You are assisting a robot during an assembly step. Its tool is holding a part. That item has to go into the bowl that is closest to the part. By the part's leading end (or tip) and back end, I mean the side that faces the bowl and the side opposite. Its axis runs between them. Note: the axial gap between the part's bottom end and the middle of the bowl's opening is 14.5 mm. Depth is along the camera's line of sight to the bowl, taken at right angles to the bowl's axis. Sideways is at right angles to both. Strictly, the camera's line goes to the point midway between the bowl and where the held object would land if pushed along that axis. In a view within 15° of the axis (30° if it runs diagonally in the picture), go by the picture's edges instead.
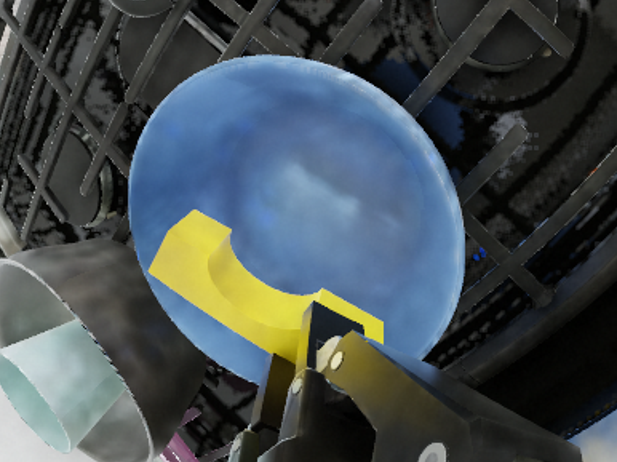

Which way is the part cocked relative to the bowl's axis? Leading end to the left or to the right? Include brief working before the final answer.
Leading end at [276, 286]
20 mm back along its center line: [263, 312]
If it were straight, that would be at [253, 310]
The difference has a component of 8.0 px to the right
At about 2.69 px/mm, that's 8.0 / 2.69 = 3.0 mm
Its back end leans asin(3.0 / 20) = 9° that way, so its leading end points to the left
So: left
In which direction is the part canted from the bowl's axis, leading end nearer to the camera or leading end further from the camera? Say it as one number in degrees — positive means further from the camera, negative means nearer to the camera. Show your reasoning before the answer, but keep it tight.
Leading end at [276, 286]
20 mm back along its center line: [263, 312]
If it were straight, that would be at [253, 310]
The difference has a component of 5.4 px nearer to the camera
At about 1.96 px/mm, that's 5.4 / 1.96 = 2.8 mm
Its back end leans asin(2.8 / 20) = 8° that way, so its leading end points further from the camera
So: +8
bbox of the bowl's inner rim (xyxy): [130, 62, 459, 393]
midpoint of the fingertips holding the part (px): [312, 342]
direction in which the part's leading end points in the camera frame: [0.20, -0.19, 0.96]
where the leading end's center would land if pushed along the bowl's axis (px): [290, 271]
